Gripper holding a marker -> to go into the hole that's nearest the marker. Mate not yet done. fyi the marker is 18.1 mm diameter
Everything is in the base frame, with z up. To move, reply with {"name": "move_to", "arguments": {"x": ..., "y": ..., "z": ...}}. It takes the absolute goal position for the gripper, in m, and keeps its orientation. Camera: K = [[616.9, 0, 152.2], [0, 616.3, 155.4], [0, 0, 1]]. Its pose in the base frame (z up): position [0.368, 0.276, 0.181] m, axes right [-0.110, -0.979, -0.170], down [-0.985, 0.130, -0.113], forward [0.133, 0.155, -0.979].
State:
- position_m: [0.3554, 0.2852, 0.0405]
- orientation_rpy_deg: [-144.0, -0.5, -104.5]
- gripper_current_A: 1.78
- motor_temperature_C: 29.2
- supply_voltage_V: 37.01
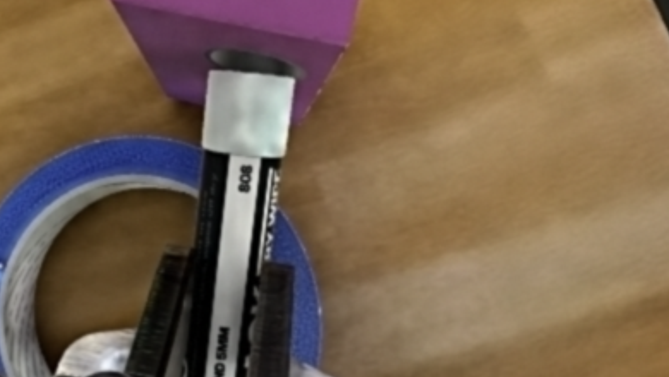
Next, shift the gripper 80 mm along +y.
{"name": "move_to", "arguments": {"x": 0.3554, "y": 0.3652, "z": 0.0405}}
